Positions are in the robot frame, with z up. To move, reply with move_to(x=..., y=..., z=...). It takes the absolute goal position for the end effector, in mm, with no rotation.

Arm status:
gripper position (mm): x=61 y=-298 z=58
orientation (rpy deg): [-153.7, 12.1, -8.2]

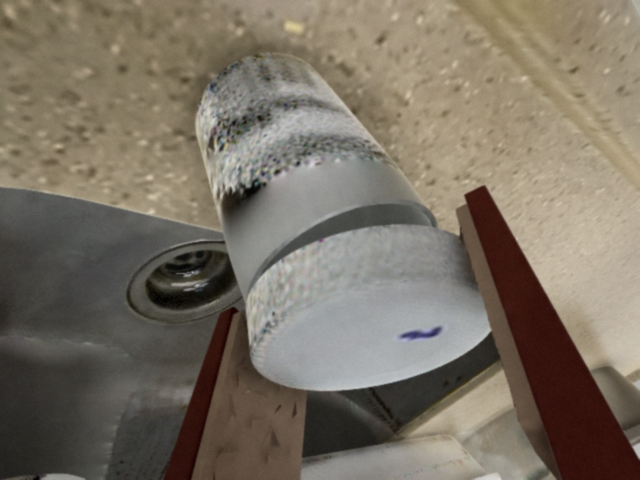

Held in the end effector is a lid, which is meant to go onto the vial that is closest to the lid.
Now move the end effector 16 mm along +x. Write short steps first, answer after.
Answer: Now at x=61 y=-298 z=58
Move by x=16 y=0 z=0
x: 61 + 16 = 77
y: -298 + 0 = -298
z: 58 + 0 = 58
Answer: move_to(x=77, y=-298, z=58)
